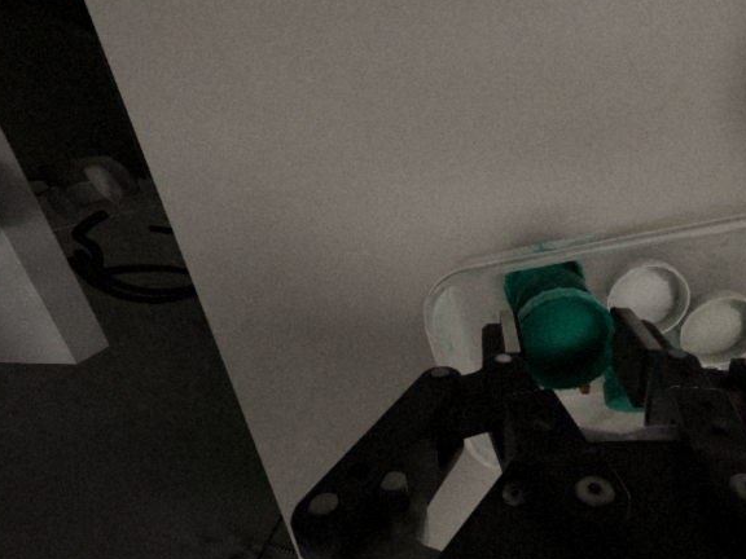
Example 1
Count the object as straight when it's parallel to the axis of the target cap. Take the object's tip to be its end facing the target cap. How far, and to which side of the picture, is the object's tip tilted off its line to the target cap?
5° to the left
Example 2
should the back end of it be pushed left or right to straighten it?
left
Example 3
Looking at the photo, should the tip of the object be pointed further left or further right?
It should be pointed further right.
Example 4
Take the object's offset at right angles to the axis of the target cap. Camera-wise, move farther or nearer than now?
Farther
